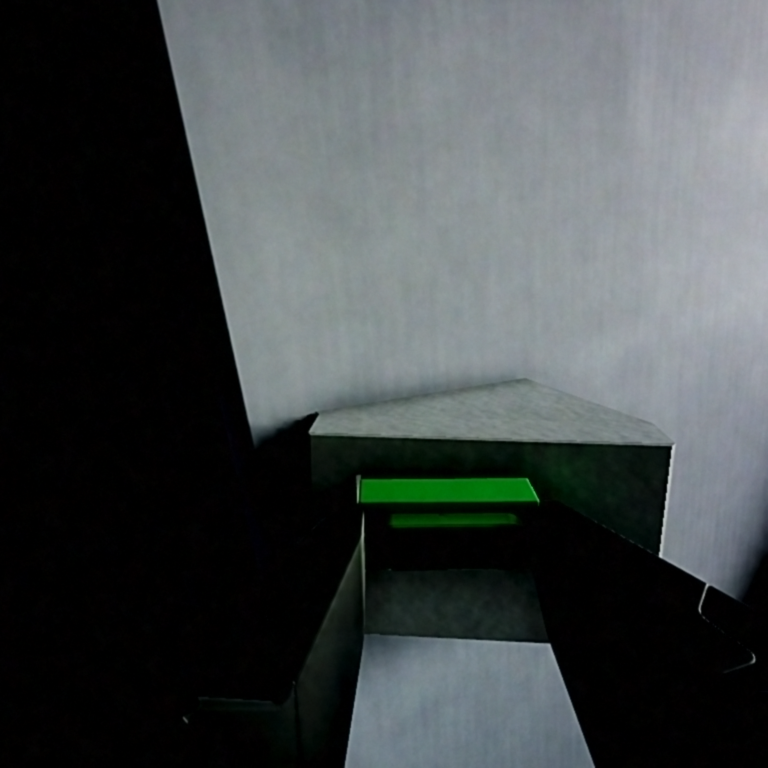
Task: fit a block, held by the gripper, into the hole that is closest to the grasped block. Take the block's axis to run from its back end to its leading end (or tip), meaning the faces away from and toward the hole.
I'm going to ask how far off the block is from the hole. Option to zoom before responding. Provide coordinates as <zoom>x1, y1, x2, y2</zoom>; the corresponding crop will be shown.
<zoom>250, 360, 630, 740</zoom>
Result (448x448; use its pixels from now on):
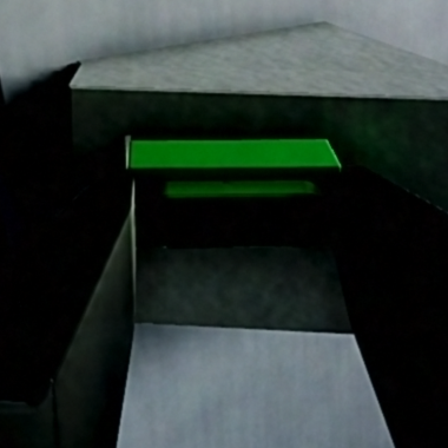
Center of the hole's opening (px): (230,190)
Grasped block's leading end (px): (229,177)
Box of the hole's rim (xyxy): [125, 135, 342, 245]
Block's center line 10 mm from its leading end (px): (236,214)
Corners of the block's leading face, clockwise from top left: (129,139), (330,137), (324,213), (130,215)
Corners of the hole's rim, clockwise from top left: (125,135), (342,142), (334,245), (125,236)
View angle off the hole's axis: 25°
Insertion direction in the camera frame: [0.07, -0.24, 0.97]
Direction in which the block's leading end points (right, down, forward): [-0.01, -0.33, 0.94]
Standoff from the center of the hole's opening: 6.7 mm
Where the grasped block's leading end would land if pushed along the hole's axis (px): (228,159)
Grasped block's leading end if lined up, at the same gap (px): (231,210)
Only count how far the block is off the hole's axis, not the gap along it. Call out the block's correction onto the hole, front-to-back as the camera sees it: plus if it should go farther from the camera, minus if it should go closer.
+5.4 mm
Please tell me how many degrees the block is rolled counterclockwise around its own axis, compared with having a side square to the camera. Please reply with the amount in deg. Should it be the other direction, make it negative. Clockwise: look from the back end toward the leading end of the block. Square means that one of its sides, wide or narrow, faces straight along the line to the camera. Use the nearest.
-11
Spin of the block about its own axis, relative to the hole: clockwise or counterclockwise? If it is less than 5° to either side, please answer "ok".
ok
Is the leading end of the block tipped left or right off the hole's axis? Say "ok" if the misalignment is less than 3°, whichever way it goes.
Left
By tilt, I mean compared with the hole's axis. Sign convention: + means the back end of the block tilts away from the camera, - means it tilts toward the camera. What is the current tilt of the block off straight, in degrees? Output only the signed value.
+6
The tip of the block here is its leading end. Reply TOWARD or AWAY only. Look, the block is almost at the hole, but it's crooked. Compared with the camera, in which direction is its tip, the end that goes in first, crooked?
TOWARD
